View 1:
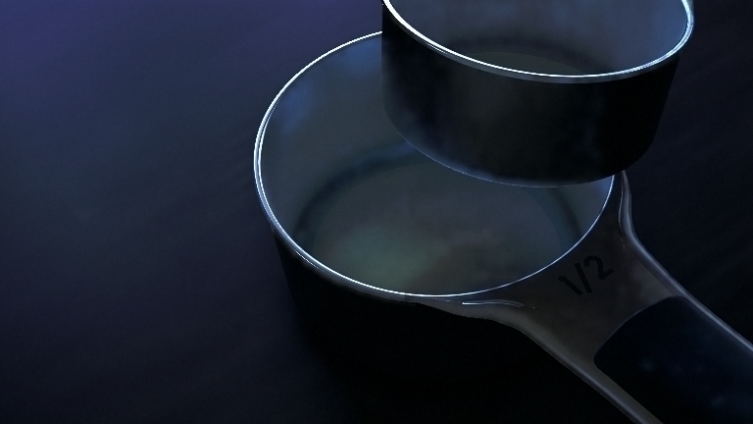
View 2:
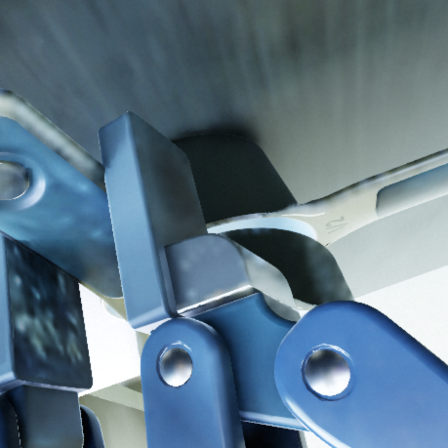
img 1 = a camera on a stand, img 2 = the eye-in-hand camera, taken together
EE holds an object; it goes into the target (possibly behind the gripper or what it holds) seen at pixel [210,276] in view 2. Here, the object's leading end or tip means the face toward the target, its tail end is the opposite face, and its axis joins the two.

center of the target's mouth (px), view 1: [435, 152]
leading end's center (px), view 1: [517, 112]
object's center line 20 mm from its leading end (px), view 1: [532, 22]
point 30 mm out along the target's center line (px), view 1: [435, 45]
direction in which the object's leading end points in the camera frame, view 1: [-0.09, 0.81, 0.58]
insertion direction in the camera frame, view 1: [0.03, 0.64, 0.77]
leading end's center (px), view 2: [239, 283]
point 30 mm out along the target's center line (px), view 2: [244, 368]
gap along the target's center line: 10.0 mm
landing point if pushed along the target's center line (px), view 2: [227, 252]
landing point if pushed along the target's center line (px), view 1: [515, 146]

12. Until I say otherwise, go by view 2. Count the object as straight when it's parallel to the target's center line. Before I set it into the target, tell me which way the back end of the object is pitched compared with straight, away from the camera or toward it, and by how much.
Toward the camera by 14°

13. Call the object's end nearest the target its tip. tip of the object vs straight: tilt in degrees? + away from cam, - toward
+14°

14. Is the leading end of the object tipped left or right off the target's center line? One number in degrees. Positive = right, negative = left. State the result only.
8

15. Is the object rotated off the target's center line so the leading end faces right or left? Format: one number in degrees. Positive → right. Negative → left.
8

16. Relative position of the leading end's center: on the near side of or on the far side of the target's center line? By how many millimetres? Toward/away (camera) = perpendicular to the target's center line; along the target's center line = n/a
near side, 14.0 mm

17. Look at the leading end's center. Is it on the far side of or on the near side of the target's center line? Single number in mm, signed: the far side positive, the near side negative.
-14.0
